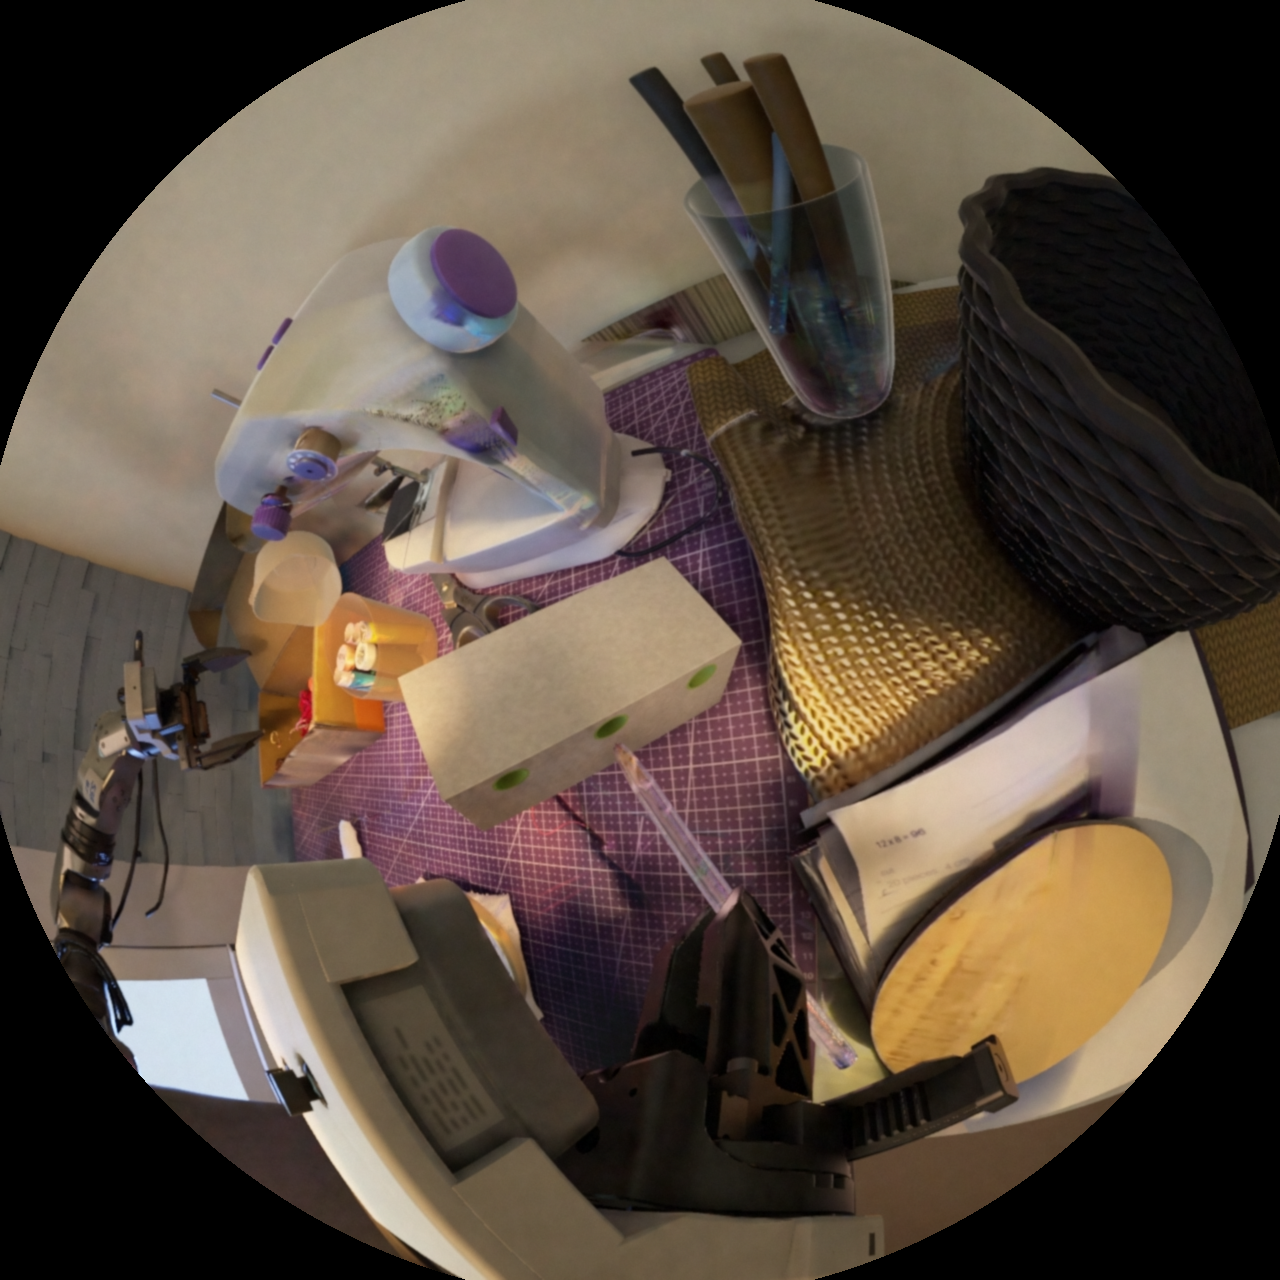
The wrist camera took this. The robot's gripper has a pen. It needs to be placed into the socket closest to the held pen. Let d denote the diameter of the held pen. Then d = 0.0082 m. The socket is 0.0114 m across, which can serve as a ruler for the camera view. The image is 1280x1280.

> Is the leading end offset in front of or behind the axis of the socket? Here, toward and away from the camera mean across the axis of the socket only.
Behind

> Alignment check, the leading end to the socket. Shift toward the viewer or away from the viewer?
Toward

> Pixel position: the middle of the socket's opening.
(611, 727)

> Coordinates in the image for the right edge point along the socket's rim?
(625, 717)

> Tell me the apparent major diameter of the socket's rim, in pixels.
34 px

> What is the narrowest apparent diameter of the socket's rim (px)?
13 px

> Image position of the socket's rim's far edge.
(614, 732)

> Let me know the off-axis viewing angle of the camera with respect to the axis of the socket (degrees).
68°

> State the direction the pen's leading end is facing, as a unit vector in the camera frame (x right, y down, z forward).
[-0.53, -0.70, 0.47]

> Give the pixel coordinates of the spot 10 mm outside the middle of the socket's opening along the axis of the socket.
(626, 750)

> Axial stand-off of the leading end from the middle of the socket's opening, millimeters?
2.3 mm

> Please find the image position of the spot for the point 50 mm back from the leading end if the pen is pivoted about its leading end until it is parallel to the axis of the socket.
(696, 862)
